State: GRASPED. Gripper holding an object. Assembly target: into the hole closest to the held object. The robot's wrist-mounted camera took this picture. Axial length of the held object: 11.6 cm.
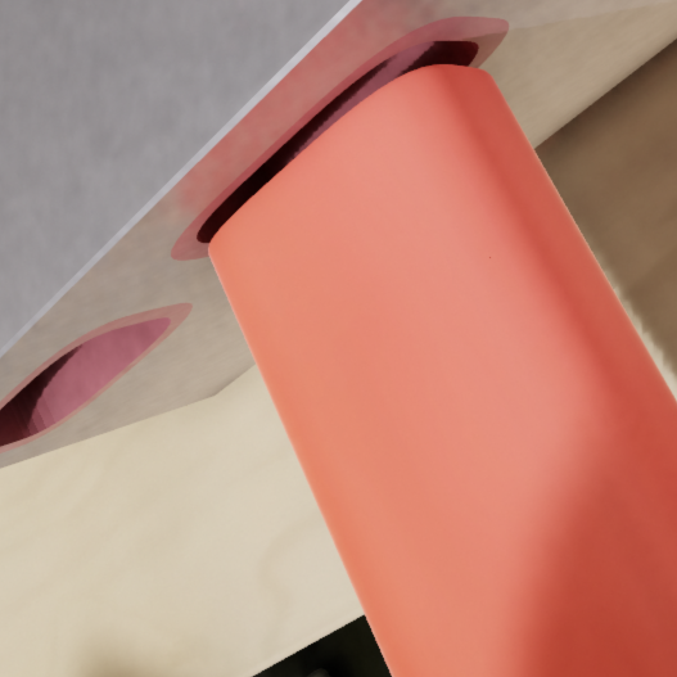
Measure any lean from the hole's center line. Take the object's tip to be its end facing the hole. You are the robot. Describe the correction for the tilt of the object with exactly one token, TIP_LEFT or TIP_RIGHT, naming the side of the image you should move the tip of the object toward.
TIP_LEFT
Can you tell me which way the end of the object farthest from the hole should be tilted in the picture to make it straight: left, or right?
Right
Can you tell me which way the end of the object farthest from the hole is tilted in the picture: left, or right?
Left
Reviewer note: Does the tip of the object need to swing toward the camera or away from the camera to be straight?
The tip needs to swing 5° toward the camera.
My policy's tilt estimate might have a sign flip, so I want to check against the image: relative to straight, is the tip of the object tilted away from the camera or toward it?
The tip is tilted away from the camera.
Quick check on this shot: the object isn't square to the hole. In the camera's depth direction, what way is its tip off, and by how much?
Away from the camera, 5°
